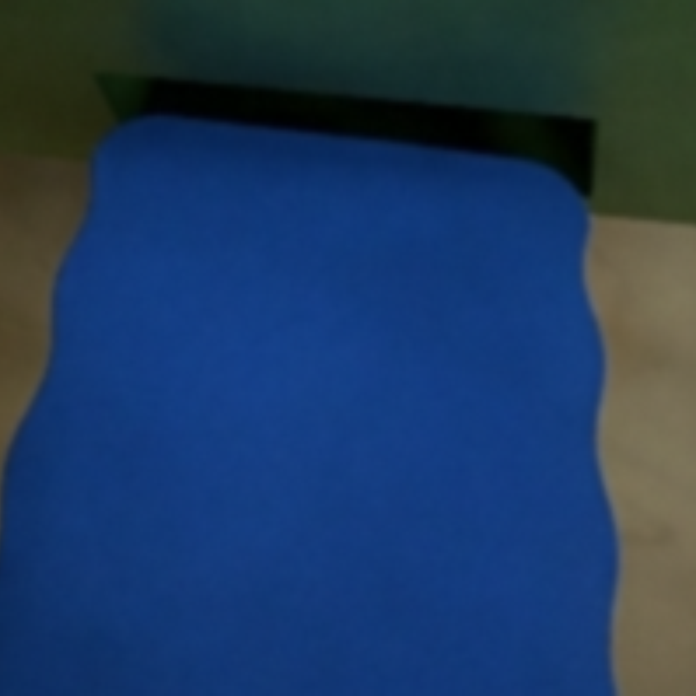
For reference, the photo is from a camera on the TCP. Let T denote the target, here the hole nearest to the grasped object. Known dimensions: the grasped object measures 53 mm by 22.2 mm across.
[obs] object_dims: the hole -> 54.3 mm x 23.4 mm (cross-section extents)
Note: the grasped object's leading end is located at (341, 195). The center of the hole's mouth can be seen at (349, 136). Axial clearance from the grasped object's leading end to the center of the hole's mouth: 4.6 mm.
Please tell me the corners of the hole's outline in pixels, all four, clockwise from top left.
(89, 71), (607, 120), (591, 198), (133, 151)
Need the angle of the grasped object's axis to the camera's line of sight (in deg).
55
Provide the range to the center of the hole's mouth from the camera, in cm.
15.3 cm
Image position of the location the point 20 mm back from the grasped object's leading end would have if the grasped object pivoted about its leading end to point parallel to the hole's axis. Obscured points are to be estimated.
(317, 393)
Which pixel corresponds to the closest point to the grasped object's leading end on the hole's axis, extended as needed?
(344, 178)
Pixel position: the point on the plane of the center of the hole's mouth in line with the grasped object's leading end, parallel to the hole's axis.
(346, 154)
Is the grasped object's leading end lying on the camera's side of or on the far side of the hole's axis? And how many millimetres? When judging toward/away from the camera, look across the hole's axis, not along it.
6 mm to the far side
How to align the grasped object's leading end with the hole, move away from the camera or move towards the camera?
towards
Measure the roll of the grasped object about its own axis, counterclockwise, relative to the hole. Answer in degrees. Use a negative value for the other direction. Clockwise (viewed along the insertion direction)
-7
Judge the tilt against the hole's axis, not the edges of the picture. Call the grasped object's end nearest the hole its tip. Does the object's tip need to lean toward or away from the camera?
It needs to lean toward the camera.
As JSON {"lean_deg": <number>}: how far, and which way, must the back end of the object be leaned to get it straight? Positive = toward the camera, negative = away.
{"lean_deg": -18}
